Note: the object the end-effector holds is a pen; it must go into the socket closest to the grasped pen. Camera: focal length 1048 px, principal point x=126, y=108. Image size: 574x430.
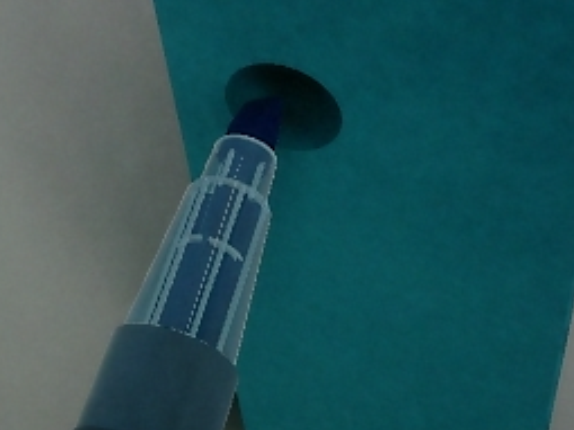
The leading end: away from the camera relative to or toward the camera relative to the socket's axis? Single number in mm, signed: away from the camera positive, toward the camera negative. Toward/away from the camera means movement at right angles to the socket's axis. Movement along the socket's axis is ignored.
-1

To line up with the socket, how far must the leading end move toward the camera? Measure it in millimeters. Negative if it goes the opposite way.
-1

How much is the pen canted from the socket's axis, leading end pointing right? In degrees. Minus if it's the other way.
-4.4

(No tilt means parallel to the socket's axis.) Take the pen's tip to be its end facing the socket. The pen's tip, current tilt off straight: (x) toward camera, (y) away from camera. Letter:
x

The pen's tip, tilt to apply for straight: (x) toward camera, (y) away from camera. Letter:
y
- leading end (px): x=265, y=99
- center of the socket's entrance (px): x=282, y=108
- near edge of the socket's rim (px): x=299, y=71
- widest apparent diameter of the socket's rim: 123 px
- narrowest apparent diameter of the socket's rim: 79 px
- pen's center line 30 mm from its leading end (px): x=163, y=391
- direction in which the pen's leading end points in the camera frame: [0.34, -0.78, 0.52]
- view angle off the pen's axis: 55.6°
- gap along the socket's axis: 0 mm
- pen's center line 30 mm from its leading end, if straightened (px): x=142, y=366
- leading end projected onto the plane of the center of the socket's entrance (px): x=266, y=97
